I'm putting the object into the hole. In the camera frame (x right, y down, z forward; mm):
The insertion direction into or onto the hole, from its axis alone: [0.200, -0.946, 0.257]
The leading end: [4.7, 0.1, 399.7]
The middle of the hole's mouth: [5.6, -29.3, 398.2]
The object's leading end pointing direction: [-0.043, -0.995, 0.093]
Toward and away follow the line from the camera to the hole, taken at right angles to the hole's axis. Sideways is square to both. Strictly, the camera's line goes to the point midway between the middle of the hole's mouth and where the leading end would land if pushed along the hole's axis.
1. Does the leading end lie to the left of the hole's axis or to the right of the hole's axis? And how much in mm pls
Right, 5.1 mm

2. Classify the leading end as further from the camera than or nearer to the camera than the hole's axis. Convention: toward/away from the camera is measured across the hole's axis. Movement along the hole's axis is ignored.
Further

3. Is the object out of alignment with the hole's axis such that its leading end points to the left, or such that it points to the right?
Left

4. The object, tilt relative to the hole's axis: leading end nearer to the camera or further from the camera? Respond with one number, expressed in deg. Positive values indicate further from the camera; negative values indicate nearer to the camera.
-9
